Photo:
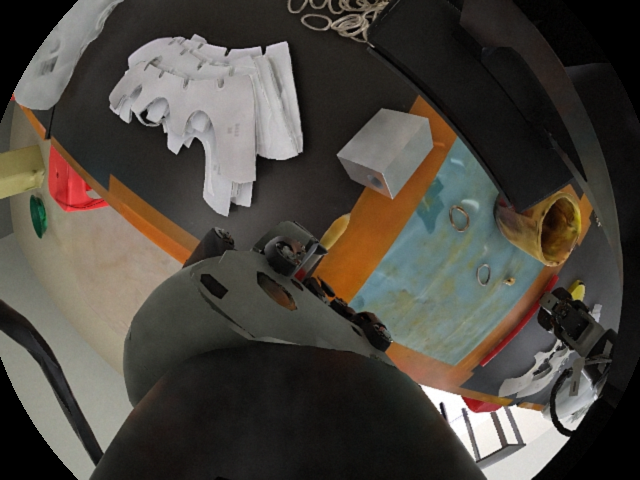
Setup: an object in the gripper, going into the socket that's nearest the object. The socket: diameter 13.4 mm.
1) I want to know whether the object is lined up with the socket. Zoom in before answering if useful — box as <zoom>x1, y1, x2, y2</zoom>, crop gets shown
<zoom>310, 150, 410, 250</zoom>
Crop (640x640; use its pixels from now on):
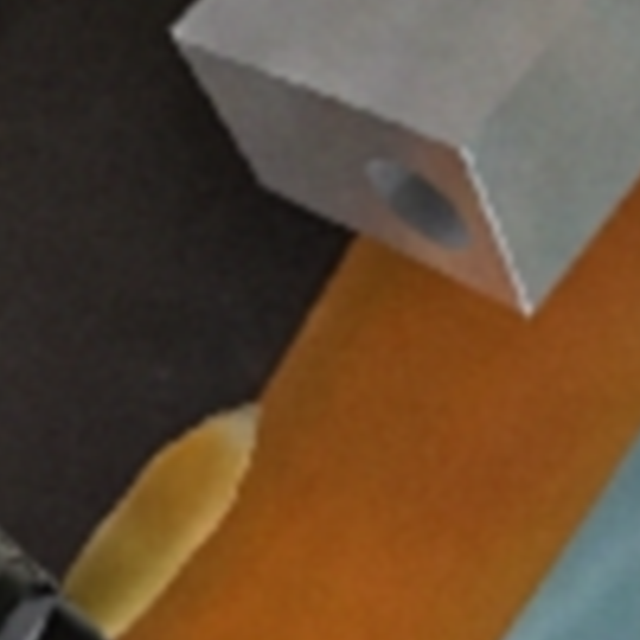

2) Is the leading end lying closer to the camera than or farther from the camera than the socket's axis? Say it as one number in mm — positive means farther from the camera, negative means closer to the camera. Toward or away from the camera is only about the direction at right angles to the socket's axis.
+7

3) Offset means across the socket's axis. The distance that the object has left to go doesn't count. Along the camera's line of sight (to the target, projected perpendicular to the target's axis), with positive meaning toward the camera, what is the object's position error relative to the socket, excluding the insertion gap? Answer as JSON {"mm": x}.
{"mm": -7}

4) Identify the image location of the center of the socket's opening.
[418, 205]

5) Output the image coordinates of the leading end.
[257, 403]

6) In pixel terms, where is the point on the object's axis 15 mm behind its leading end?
[169, 511]

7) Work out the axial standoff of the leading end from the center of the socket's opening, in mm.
26

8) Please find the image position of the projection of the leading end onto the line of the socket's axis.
[263, 390]

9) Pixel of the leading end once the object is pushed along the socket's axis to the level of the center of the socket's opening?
[407, 226]

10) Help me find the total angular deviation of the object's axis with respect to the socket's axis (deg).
3.9
